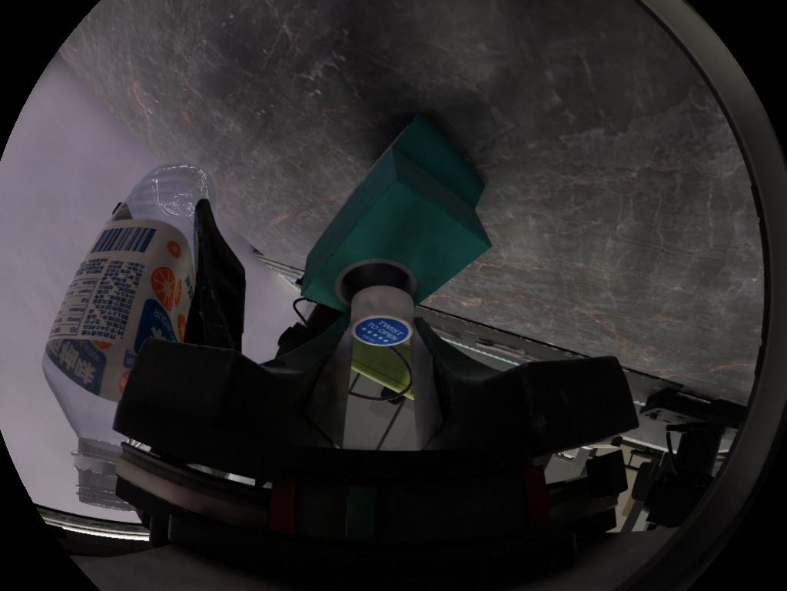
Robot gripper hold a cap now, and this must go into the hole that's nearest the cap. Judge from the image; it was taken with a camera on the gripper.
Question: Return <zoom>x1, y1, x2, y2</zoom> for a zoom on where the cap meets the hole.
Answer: <zoom>310, 210, 440, 340</zoom>
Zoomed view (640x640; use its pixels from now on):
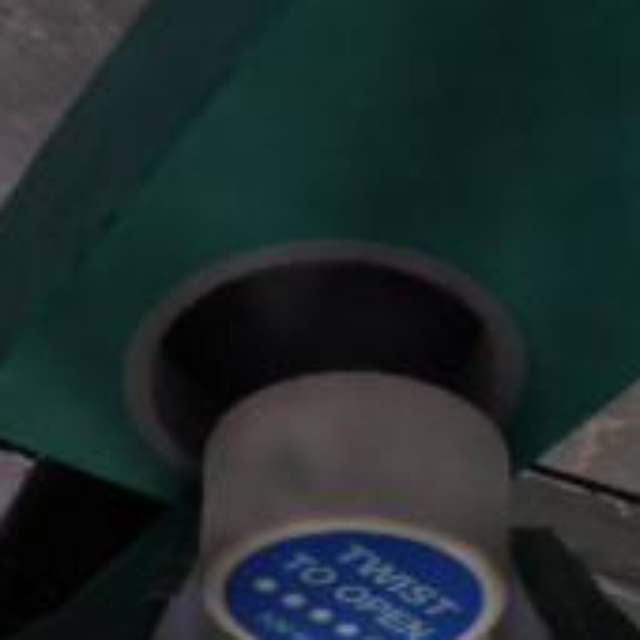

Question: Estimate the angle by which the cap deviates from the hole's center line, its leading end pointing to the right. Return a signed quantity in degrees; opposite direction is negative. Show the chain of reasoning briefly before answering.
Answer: Leading end at [357, 467]
10 mm back along its center line: [354, 551]
If it were straight, that would be at [362, 549]
The difference has a component of 8.1 px to the left
At about 10.3 px/mm, that's 8.1 / 10.3 = 0.8 mm
Its tail end leans asin(0.8 / 10) = 5° that way, so its leading end points to the right
Answer: 5

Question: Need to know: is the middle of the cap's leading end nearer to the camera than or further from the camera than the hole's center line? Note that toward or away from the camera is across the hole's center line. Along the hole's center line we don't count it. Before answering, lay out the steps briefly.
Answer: Leading end at [357, 467], hole at [324, 386]
Gap along the axis ≈ 1.5 mm
Pushed straight in, it lands at [356, 455]
Its miss has a component of 70.3 px further from the camera
Scale that way ≈ 6.43 px/mm
Offset = 70.3 / 6.43 = 10.9 mm
Answer: further

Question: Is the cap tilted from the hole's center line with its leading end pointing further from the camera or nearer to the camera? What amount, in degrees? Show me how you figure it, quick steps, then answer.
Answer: If it were straight, the cap would be seen about 53° from end-on
It's seen about 55° from end-on
Its tail end leans 55 - 53 = 2° further from the camera, so its leading end points nearer to the camera
Answer: 2° nearer
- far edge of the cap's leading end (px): [361, 547]
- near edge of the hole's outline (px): [315, 260]
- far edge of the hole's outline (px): [331, 491]
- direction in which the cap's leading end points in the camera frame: [0.00, -0.80, 0.60]
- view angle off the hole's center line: 49°
